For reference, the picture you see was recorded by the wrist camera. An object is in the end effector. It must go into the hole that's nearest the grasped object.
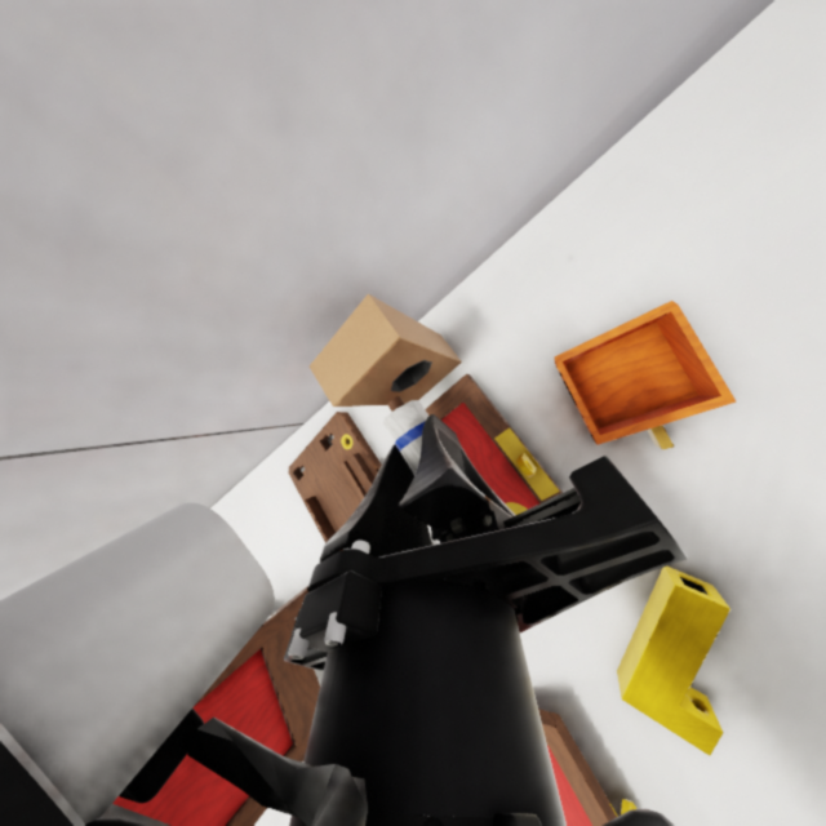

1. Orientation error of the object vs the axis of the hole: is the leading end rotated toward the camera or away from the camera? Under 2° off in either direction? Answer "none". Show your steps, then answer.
If it were straight, the object would be seen about 71° from end-on
It's seen about 75° from end-on
Its tail end leans 75 - 71 = 4° away from the camera, so its leading end points toward the camera
Final answer: Toward
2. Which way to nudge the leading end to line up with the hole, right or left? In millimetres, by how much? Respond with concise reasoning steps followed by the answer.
Leading end at x=393, y=400, hole at x=411, y=376
Gap along the axis ≈ 6.3 mm
Pushed straight in, it lands at x=388, y=392
Its miss has a component of 28.2 px left
Scale that way ≈ 1.63 px/mm
Offset = 28.2 / 1.63 = 17.3 mm
Final answer: 17.3 mm right
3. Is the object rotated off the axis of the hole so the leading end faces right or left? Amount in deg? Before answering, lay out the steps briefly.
Leading end at x=393, y=400
20 mm back along its center line: x=411, y=428
If it were straight, that would be at x=411, y=427
The difference has a component of 0.9 px left
At about 1.69 px/mm, that's 0.9 / 1.69 = 0.5 mm
Its tail end leans asin(0.5 / 20) = 1° that way, so its leading end points right
Final answer: 1° right
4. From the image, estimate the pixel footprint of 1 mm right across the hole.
1.6
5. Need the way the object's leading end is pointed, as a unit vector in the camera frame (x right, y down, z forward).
[-0.53, -0.83, 0.18]
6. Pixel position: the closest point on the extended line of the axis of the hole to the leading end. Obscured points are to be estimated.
x=417, y=384
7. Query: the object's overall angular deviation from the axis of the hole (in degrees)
4
